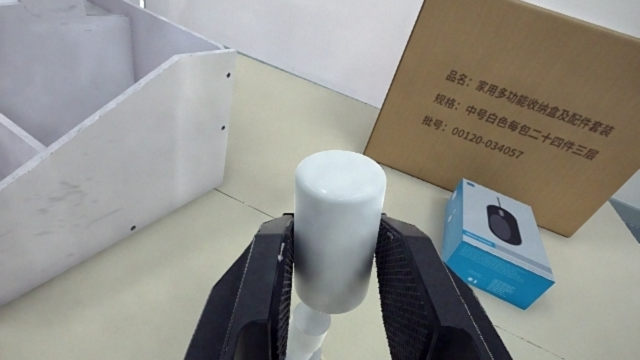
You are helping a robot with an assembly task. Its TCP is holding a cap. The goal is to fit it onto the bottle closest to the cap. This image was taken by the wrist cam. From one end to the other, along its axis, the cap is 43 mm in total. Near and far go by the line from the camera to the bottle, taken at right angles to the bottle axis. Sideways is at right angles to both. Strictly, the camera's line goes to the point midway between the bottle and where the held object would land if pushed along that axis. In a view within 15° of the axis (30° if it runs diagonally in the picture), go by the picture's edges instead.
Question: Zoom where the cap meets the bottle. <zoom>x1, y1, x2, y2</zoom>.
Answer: <zoom>230, 130, 460, 360</zoom>
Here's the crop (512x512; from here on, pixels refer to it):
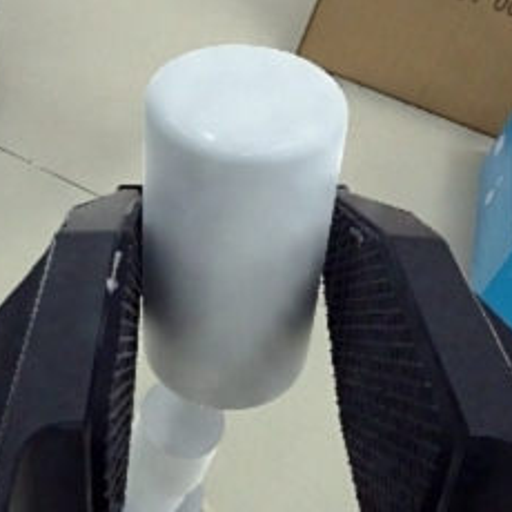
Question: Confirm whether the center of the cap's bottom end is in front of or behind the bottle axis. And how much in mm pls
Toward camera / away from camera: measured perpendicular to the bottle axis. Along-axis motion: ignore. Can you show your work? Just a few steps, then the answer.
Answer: Bottom at (225, 337), bottle at (184, 413)
Gap along the axis ≈ 22.8 mm
Pushed straight on, it lands at (186, 423)
Its miss has a component of 7.6 px toward the viewer
Scale that way ≈ 5.47 px/mm
Offset = 7.6 / 5.47 = 1.4 mm
So: 1.4 mm in front
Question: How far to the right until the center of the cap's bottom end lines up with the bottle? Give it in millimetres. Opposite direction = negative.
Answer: -0.9
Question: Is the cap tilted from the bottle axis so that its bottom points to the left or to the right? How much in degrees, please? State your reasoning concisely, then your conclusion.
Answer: Bottom at (225, 337)
30 mm back along its center line: (239, 174)
If it were straight, that would be at (293, 186)
The difference has a component of 53.6 px to the left
At about 8.3 px/mm, that's 53.6 / 8.3 = 6.5 mm
Its upper end leans asin(6.5 / 30) = 13° that way, so its bottom points to the right
So: 13° right
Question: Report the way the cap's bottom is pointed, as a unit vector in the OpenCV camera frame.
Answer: [-0.04, 0.83, 0.55]
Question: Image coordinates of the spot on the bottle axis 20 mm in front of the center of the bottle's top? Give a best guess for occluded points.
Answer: (217, 339)
